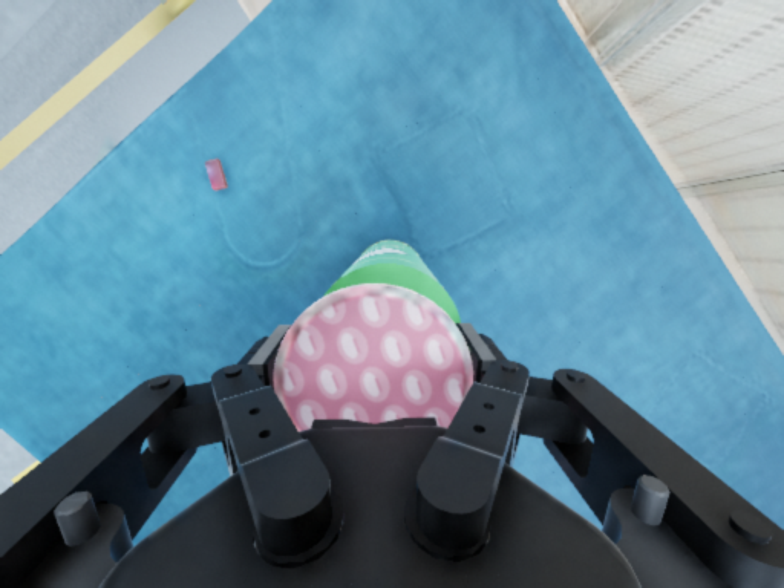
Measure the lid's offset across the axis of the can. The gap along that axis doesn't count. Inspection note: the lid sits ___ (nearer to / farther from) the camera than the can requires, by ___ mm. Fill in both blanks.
Farther from, 5.3 mm

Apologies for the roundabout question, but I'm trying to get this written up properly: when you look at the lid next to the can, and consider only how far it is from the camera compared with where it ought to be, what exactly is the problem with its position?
It's too far from the camera

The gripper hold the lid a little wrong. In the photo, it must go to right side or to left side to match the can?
Right side

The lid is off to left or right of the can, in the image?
Left

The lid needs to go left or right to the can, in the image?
Right
